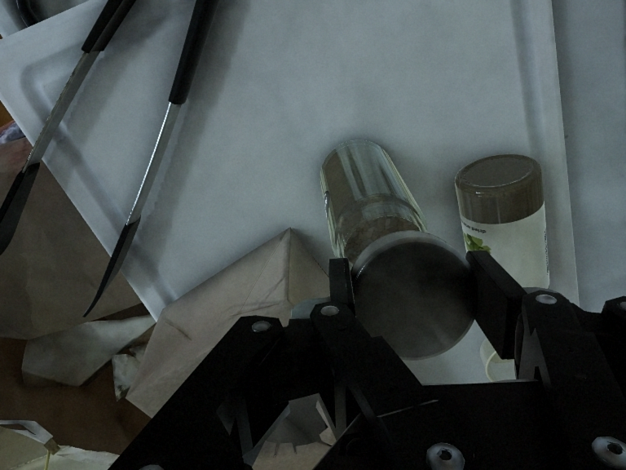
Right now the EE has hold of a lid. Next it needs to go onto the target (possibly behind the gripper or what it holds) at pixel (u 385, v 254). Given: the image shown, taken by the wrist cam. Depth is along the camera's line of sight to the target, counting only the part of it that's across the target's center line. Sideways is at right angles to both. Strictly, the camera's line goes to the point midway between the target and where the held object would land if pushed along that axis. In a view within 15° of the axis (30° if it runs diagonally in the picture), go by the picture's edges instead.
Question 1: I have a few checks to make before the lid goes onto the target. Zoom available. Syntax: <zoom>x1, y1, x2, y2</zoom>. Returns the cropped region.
<zoom>240, 160, 500, 420</zoom>
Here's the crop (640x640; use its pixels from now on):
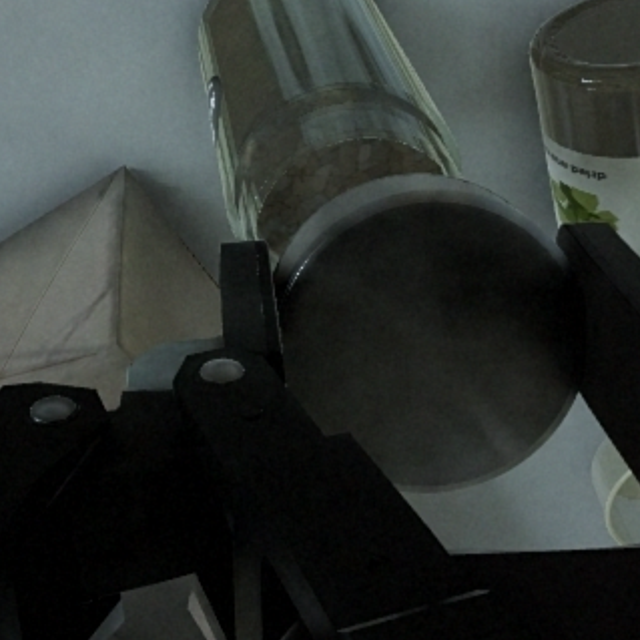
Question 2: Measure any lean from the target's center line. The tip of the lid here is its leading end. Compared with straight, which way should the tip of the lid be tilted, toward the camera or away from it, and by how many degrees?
Toward the camera, 19°
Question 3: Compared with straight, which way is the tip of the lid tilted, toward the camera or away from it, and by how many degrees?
Away from the camera, 19°
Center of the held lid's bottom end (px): (413, 319)
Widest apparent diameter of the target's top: 229 px
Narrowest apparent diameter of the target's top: 188 px
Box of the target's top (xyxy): [245, 129, 471, 323]
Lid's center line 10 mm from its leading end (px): (426, 340)
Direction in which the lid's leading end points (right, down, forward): [0.01, -0.18, 0.98]
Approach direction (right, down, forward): [-0.05, -0.49, 0.87]
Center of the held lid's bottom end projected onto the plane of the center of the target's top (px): (376, 227)
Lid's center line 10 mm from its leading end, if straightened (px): (429, 361)
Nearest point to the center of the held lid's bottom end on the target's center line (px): (392, 323)
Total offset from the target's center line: 3.1 mm
